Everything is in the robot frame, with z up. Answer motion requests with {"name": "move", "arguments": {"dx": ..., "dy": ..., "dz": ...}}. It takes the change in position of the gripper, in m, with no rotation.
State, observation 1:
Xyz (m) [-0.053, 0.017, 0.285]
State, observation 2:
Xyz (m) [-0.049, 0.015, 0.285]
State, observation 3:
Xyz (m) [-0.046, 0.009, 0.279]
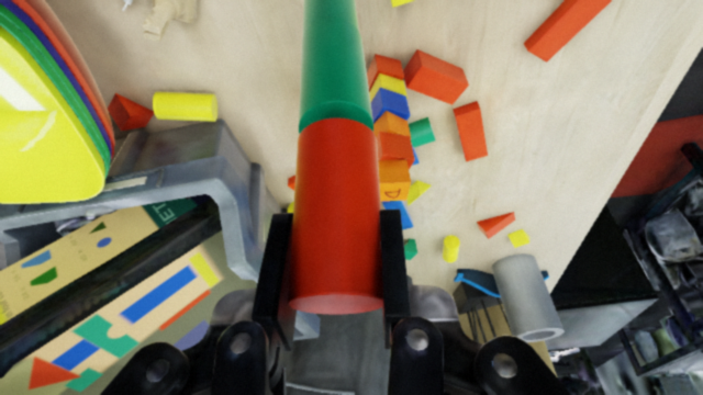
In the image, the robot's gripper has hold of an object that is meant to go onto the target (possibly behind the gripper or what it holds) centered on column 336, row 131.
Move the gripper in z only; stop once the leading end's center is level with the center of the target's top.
{"name": "move", "arguments": {"dx": 0.000, "dy": 0.000, "dz": -0.008}}

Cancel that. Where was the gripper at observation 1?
[-0.053, 0.017, 0.285]

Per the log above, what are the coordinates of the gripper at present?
[-0.046, 0.009, 0.279]
